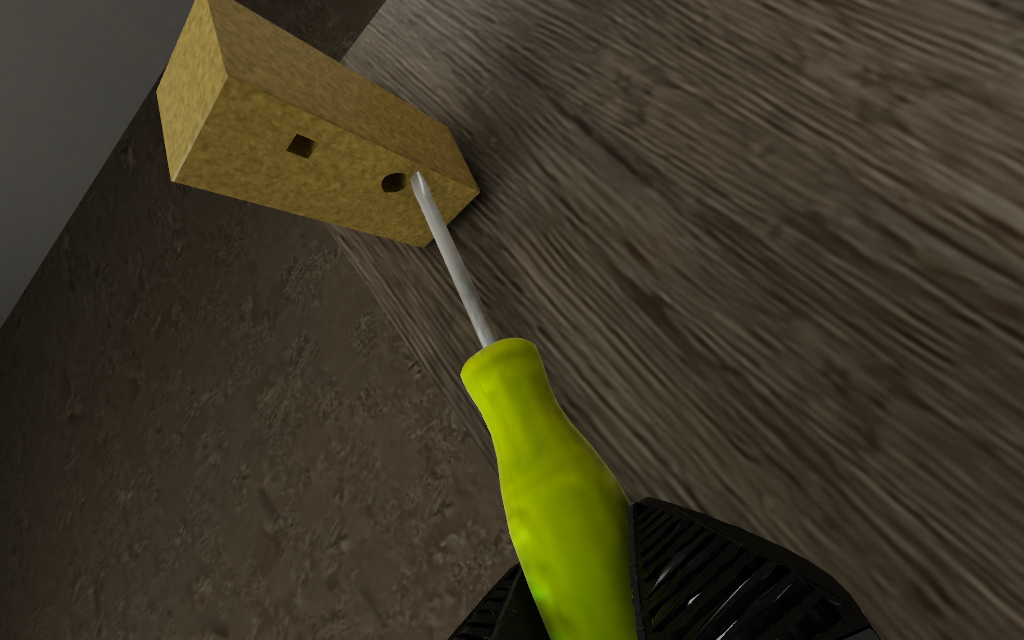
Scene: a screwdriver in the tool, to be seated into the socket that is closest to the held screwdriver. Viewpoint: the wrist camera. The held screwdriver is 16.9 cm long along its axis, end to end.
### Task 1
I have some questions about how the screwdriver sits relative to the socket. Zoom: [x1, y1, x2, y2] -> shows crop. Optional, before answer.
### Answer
[340, 100, 490, 250]
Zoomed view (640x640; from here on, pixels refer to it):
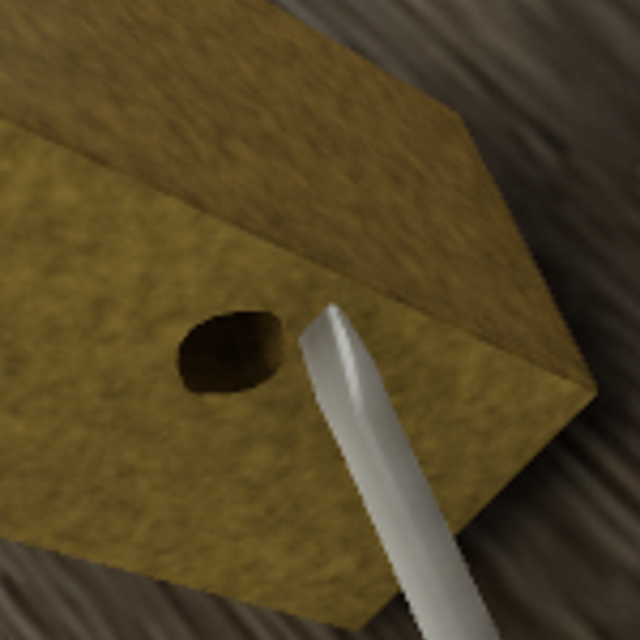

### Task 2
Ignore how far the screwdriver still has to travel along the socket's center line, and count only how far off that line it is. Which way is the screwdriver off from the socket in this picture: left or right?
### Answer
right
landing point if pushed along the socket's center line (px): [303, 288]
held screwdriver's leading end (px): [318, 322]

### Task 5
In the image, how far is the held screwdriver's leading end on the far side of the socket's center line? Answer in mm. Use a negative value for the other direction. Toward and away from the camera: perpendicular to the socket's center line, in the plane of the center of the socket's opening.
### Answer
-4
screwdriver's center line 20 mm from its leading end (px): [396, 493]
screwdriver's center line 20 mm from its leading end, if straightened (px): [400, 509]
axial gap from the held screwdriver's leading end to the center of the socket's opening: 4 mm
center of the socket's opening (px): [232, 353]

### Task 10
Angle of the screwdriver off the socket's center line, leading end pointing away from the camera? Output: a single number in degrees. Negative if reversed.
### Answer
6
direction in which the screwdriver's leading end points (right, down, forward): [-0.40, -0.80, 0.45]
